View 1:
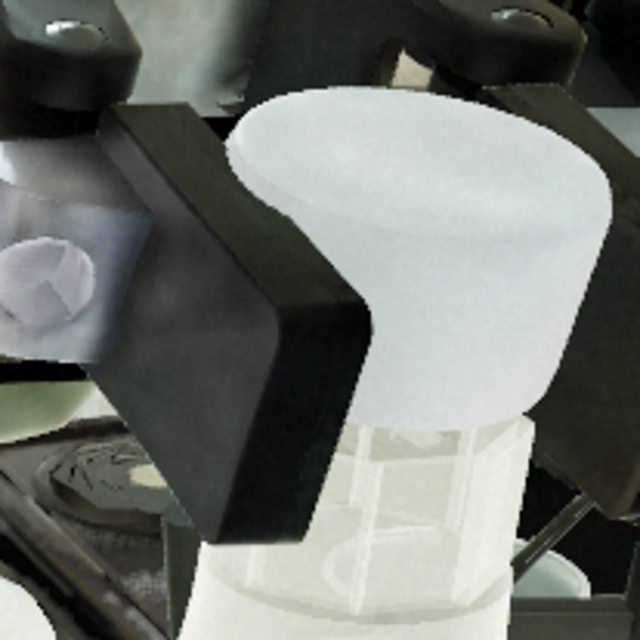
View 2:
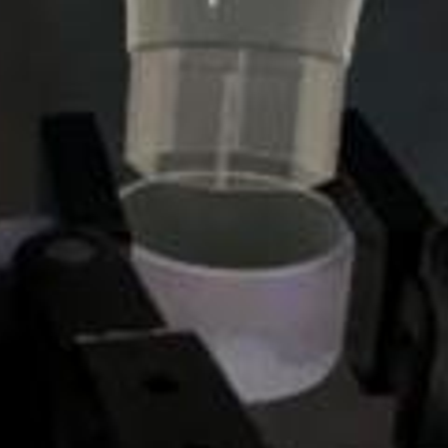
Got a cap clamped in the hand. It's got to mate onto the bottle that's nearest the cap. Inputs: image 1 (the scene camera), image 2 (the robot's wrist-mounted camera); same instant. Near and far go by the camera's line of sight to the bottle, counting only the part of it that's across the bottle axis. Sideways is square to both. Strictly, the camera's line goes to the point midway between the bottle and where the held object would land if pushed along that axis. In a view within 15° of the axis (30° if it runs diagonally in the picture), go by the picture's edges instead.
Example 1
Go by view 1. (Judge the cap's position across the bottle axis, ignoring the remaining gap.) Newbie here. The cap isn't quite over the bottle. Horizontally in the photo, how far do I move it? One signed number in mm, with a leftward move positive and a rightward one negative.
-1.8 mm

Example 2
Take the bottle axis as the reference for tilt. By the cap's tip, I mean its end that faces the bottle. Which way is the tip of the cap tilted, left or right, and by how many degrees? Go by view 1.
Left, 8 degrees

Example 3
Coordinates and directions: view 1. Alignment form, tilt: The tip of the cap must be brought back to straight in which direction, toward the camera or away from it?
The tip must be brought back 7° toward the camera.

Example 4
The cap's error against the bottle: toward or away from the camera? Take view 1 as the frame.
Away
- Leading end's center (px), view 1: (364,341)
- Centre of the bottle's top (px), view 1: (376,413)
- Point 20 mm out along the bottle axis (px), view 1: (410,182)
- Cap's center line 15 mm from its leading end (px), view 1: (414,177)
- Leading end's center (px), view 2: (226,218)
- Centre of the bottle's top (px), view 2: (228,168)
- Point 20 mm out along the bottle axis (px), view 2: (214,324)
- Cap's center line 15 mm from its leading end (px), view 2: (217,327)
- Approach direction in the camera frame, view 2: [0.04, -0.97, -0.23]
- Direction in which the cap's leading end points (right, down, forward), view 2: [0.00, -0.92, -0.40]
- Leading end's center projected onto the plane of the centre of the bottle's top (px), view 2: (230,173)
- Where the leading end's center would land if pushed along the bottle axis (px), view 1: (355,403)
